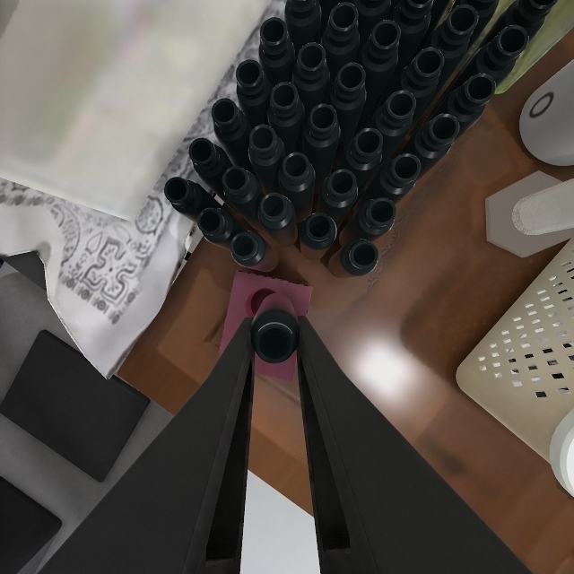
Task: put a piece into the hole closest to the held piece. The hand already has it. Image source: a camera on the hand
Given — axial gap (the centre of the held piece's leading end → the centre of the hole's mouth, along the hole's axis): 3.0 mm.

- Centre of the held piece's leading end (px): x=276, y=308
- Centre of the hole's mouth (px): x=263, y=306
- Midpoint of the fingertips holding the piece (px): x=275, y=325
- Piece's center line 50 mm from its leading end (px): x=275, y=331
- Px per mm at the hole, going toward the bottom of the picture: 1.6
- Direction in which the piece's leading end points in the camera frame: [-0.04, -0.07, 1.00]
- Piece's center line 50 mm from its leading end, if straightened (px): x=260, y=325
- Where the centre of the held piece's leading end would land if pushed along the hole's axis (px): x=277, y=308

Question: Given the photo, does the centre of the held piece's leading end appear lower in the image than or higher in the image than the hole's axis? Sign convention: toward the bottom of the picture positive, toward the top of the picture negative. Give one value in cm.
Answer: +0.07

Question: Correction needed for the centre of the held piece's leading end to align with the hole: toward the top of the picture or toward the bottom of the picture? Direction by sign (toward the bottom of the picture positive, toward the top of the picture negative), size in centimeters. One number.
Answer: -0.07

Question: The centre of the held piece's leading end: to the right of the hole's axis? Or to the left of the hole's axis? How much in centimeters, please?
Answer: Right, 0.83 cm

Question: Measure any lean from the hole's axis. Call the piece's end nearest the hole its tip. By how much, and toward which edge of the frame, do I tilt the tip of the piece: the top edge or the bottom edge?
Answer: 3° toward the bottom edge

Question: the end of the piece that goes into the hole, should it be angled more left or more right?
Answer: right

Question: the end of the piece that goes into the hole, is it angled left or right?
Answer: left
